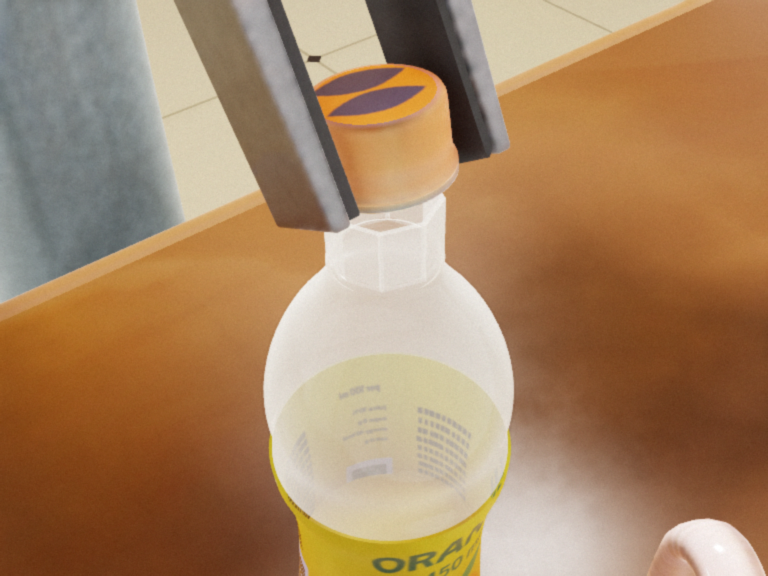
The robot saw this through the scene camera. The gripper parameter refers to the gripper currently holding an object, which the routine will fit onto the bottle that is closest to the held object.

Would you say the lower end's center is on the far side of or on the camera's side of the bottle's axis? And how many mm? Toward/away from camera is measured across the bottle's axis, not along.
0.4 mm to the camera's side
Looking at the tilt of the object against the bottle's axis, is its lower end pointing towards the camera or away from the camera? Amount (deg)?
4° towards
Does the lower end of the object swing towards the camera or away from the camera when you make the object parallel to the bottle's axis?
Away
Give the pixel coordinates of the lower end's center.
(383, 173)
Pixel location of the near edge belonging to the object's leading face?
(384, 215)
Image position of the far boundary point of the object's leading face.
(382, 136)
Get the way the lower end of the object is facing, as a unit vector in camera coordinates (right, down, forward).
[0.11, 0.79, 0.61]
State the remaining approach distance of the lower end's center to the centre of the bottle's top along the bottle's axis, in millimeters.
6.7 mm
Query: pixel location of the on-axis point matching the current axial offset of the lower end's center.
(382, 172)
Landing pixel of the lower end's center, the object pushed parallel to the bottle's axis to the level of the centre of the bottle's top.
(384, 197)
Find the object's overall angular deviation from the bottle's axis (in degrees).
6
